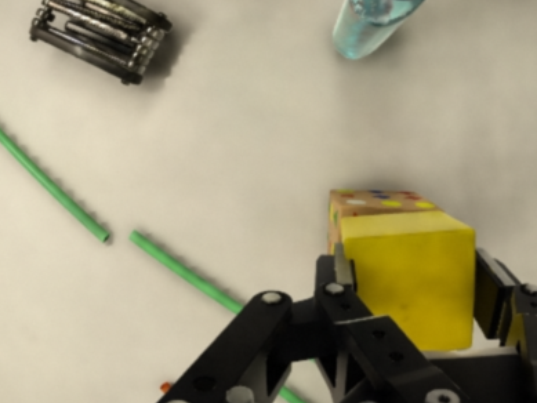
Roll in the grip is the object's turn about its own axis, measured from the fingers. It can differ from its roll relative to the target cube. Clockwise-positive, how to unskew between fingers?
+5.8°
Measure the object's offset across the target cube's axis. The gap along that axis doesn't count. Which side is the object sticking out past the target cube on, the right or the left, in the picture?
right
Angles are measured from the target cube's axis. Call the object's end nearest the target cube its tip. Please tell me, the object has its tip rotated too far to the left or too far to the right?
Too far to the right.
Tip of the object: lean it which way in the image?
Left
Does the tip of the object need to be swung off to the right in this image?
No.
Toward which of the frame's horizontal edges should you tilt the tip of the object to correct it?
Toward the top edge
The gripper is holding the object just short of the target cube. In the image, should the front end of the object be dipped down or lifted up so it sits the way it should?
up
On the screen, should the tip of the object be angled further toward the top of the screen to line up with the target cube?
Yes
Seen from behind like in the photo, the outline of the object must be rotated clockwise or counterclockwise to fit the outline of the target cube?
clockwise
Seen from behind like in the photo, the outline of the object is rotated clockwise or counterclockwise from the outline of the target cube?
counterclockwise
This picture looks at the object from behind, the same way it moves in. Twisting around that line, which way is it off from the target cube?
Counterclockwise.
